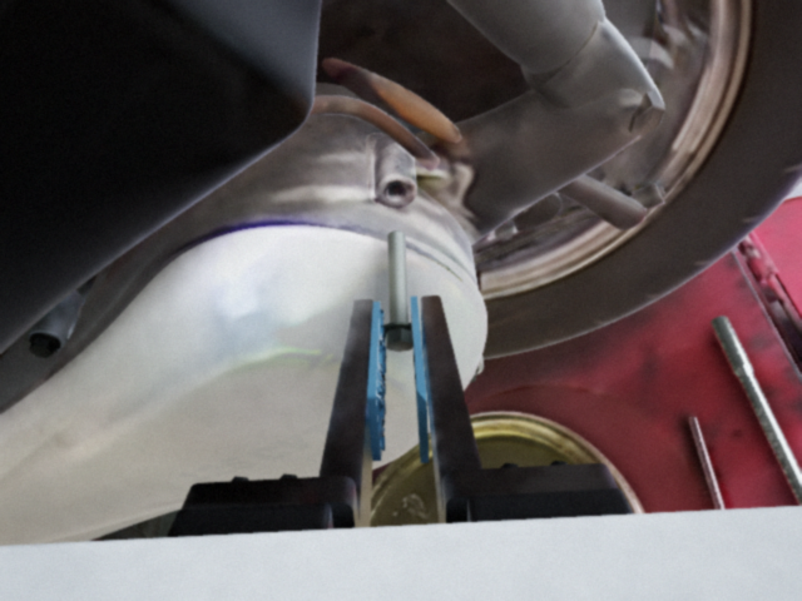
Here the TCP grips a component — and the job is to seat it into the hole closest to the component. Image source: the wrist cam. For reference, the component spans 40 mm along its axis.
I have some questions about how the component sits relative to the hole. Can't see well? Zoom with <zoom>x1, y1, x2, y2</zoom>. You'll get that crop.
<zoom>310, 170, 500, 360</zoom>
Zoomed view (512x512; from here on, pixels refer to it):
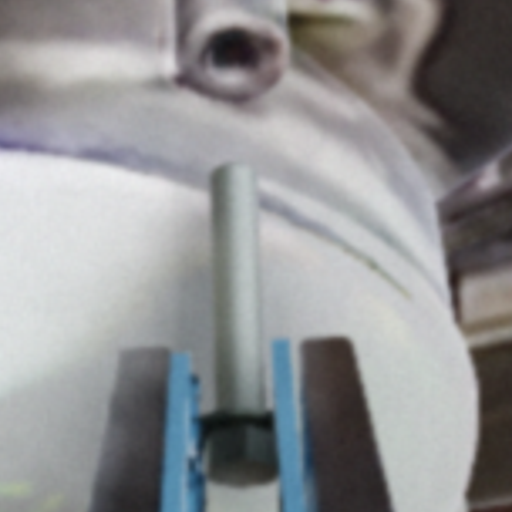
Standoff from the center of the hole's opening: 18 mm
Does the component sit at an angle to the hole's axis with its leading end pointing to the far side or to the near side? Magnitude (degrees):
16.5° to the near side
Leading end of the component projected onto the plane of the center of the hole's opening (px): (230, 79)
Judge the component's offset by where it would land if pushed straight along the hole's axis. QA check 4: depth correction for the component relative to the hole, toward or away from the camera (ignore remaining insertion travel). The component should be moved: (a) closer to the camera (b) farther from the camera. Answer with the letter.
a
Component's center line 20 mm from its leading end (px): (238, 318)
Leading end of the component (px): (233, 172)
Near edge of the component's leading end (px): (233, 159)
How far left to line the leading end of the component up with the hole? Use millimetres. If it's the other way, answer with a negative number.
0
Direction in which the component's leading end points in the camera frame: [-0.03, -0.91, 0.42]
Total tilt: 16.5°
